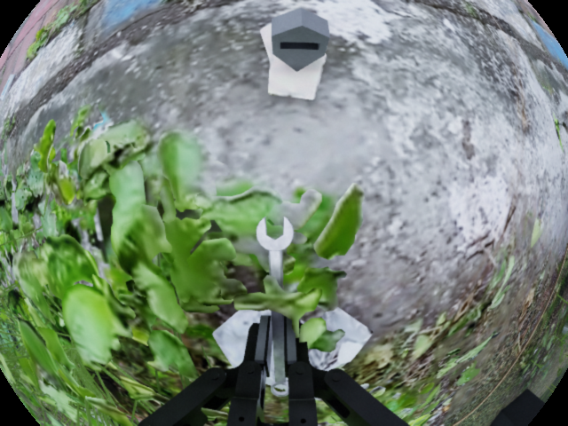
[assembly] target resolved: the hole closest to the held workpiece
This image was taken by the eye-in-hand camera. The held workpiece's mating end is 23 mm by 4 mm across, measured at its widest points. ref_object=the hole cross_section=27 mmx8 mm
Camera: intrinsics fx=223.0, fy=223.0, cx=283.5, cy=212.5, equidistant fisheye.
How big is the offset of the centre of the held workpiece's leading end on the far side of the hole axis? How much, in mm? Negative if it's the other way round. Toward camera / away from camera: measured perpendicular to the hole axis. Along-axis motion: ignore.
+4.4
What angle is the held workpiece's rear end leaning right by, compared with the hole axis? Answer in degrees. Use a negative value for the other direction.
+1
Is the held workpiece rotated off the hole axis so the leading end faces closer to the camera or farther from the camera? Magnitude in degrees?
0°
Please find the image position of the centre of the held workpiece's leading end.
(274, 216)
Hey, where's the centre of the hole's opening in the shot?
(299, 45)
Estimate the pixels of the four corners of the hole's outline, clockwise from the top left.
(280, 42), (320, 43), (318, 49), (280, 48)
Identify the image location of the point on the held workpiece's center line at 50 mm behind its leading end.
(276, 293)
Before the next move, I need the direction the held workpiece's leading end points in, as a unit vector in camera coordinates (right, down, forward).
[-0.02, -1.00, -0.06]
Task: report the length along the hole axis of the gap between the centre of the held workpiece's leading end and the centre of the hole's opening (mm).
116.1 mm
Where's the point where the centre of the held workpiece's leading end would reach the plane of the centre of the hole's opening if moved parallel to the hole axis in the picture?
(274, 49)
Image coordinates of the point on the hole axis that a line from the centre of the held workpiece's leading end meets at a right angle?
(304, 216)
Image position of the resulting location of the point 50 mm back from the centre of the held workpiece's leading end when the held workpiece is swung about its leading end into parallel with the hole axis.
(275, 293)
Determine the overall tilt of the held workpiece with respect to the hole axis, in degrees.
1°
